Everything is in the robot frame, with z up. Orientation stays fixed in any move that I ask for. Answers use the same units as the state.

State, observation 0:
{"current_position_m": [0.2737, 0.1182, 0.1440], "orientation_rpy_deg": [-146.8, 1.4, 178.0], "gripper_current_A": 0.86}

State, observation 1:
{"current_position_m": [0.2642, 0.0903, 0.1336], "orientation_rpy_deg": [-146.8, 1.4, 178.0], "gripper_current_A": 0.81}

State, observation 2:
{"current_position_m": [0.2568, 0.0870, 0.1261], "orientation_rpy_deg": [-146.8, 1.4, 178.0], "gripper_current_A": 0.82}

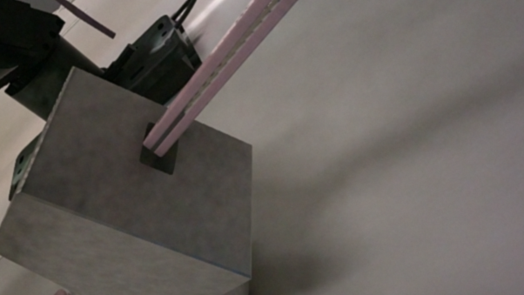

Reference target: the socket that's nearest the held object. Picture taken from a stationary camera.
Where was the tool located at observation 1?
[0.2642, 0.0903, 0.1336]
